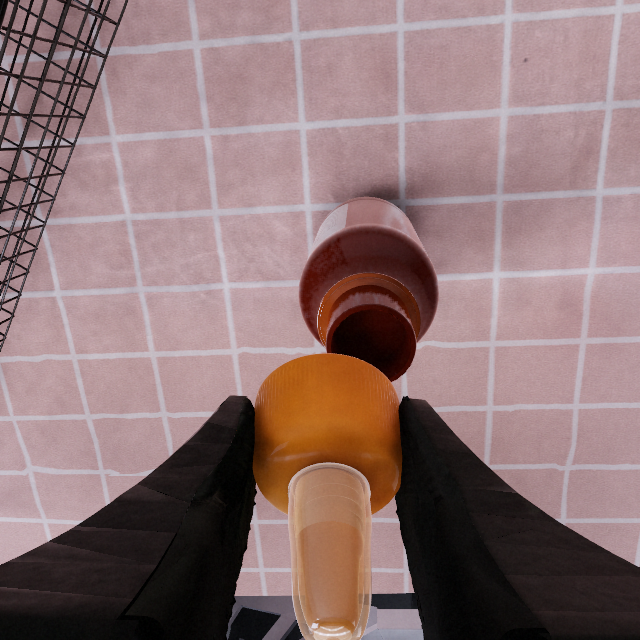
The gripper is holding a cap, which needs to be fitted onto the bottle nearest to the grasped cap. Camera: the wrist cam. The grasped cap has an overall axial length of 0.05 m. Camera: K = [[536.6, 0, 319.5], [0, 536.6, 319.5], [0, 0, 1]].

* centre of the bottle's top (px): [370, 346]
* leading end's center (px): [326, 408]
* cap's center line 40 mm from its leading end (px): [326, 580]
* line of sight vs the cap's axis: 44°
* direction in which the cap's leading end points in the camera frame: [0.01, -0.56, 0.83]
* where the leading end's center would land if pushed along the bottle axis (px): [332, 355]

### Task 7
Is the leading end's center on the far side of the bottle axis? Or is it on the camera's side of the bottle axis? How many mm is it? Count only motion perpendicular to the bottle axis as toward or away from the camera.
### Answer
far side, 3 mm

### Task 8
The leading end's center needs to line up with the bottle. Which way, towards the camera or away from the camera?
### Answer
towards

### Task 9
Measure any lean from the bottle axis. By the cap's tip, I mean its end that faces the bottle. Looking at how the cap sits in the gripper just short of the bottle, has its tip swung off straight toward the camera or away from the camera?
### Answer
Its tip has swung 14° toward the camera.

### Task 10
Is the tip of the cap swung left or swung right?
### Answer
It's swung left.

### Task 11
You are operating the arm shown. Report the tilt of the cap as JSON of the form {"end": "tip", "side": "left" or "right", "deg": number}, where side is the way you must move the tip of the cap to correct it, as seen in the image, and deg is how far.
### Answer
{"end": "tip", "side": "right", "deg": 3}
